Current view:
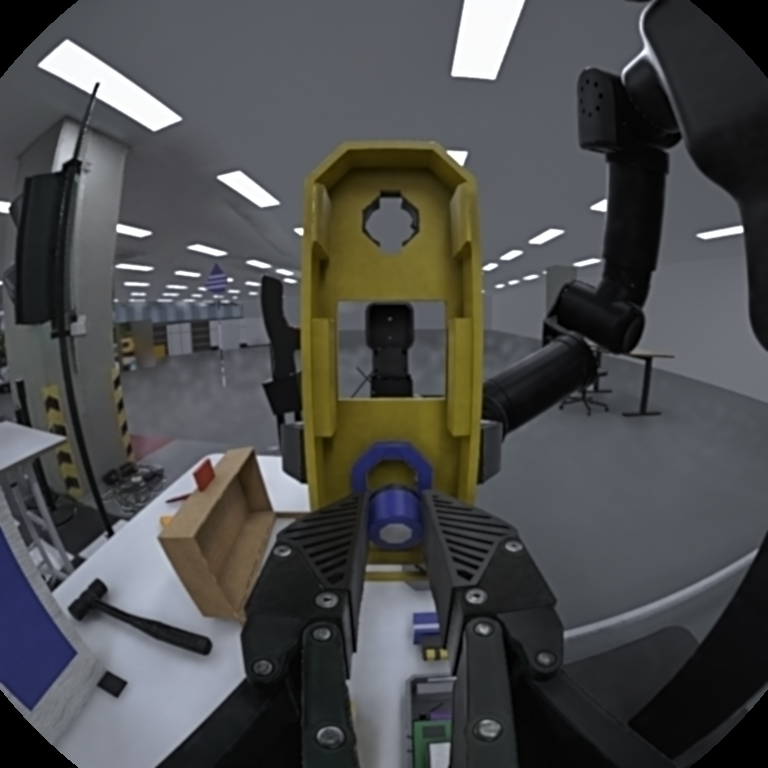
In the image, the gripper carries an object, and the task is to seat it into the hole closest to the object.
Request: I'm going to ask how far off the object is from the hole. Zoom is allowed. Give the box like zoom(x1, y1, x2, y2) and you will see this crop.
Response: zoom(340, 420, 470, 550)
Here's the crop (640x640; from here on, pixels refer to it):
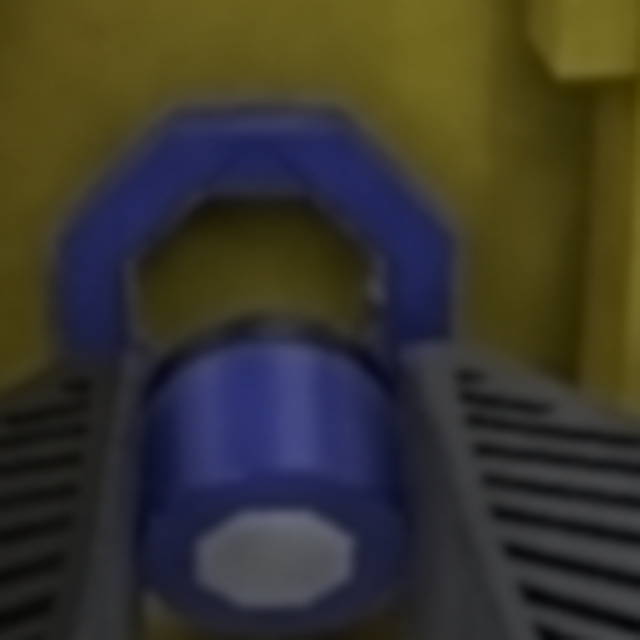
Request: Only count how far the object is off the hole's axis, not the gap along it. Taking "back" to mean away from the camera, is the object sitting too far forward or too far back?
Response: too far back
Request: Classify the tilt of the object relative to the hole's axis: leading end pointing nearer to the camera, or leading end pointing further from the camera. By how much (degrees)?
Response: 19° nearer
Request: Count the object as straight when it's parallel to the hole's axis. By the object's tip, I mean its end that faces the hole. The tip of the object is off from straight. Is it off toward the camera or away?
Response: toward
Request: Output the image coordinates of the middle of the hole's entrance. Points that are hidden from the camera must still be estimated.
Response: [255, 317]
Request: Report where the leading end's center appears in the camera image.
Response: [266, 388]
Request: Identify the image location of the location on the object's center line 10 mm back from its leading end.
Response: [270, 472]
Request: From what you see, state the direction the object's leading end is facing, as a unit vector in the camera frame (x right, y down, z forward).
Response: [-0.01, -0.44, 0.90]
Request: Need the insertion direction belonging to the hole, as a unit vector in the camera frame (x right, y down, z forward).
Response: [0.00, -0.12, 0.99]
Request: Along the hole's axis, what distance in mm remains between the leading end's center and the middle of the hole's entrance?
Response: 7.3 mm
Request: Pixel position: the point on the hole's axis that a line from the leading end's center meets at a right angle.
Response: [257, 350]
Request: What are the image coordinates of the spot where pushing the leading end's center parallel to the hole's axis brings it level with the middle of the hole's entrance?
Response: [264, 353]
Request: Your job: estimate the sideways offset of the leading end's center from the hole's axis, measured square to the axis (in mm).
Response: 3.8
